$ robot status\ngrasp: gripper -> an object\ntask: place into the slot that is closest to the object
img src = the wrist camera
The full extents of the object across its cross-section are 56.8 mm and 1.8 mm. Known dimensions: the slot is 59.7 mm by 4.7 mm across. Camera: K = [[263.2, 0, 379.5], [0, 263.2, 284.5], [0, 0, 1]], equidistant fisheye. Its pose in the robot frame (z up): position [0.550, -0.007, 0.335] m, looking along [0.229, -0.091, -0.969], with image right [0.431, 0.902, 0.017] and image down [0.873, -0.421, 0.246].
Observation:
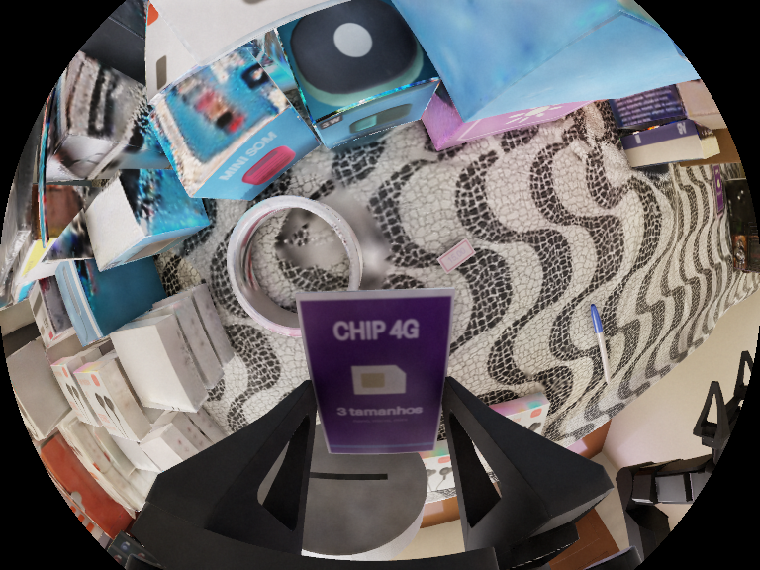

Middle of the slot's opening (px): (338, 476)
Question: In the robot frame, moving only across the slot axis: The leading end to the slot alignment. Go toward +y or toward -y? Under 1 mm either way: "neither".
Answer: -y
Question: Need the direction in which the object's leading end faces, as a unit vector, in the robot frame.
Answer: [0.91, -0.40, -0.07]
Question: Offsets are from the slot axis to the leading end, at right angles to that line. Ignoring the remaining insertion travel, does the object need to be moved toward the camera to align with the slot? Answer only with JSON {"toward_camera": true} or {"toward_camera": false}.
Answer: {"toward_camera": false}
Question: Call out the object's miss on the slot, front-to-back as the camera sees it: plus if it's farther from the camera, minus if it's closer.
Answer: -6 mm
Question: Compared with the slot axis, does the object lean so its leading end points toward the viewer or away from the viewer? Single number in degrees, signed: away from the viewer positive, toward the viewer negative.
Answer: 4
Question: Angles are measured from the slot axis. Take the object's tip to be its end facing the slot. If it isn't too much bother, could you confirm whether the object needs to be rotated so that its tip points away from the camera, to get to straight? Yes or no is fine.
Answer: No
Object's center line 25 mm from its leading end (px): (380, 423)
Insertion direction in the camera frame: [0.04, 0.97, 0.25]
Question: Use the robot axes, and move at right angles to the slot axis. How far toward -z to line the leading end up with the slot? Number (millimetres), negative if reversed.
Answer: 2
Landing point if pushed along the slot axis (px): (383, 478)
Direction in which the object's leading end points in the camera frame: [0.03, 0.95, 0.31]
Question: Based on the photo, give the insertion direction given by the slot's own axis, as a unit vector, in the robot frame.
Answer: [0.92, -0.40, 0.00]
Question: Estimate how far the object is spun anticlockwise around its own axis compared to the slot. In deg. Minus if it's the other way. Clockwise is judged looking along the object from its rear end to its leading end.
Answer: 0
